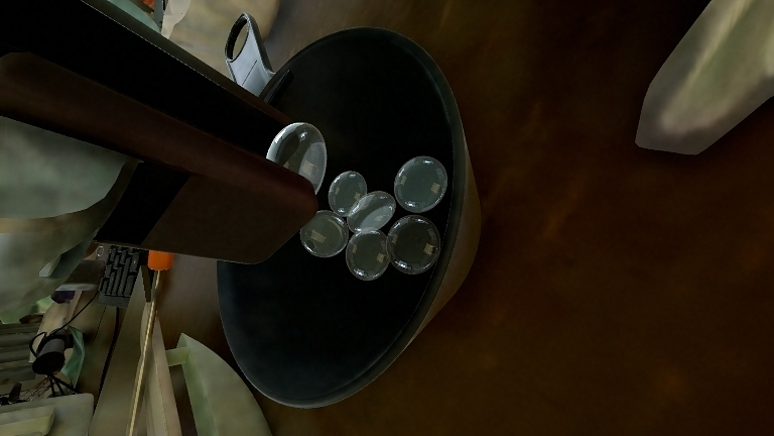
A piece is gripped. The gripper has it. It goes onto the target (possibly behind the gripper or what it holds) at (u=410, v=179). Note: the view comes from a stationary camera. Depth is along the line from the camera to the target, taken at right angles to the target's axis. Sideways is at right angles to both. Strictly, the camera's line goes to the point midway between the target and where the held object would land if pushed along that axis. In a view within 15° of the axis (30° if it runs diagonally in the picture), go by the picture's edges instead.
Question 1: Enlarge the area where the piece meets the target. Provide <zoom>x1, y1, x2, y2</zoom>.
<zoom>220, 70, 470, 320</zoom>
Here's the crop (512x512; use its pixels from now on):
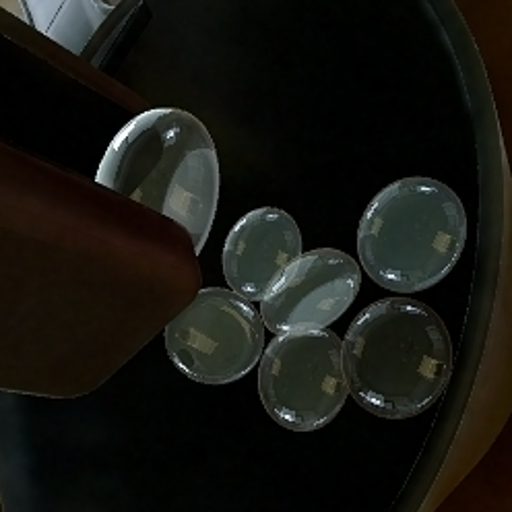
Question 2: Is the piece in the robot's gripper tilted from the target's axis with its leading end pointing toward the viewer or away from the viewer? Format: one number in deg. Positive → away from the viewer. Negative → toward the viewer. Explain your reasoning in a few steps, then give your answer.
If it were straight, the piece would be seen about 57° from end-on
It's seen about 66° from end-on
Its back end leans 66 - 57 = 9° away from the viewer, so its leading end points toward the viewer
Answer: -9
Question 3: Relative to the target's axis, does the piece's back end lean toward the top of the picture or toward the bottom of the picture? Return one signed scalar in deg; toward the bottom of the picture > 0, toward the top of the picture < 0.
7
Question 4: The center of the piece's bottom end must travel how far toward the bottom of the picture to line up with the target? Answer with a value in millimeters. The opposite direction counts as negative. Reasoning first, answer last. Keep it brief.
Leading end at (186, 207), target at (391, 223)
Gap along the axis ≈ 32.8 mm
Pushed straight on, it lands at (356, 276)
Its miss has a component of 62.1 px toward the bottom of the picture
Scale that way ≈ 6.44 px/mm
Offset = 62.1 / 6.44 = 9.6 mm
Answer: -9.6
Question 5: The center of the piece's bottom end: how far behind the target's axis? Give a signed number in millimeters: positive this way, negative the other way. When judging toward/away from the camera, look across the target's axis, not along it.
1.6
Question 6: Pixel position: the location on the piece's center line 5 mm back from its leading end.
(141, 195)
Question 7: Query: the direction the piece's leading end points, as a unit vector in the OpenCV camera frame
[0.73, 0.14, 0.67]
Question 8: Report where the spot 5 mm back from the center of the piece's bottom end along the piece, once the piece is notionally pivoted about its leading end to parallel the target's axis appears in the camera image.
(146, 191)
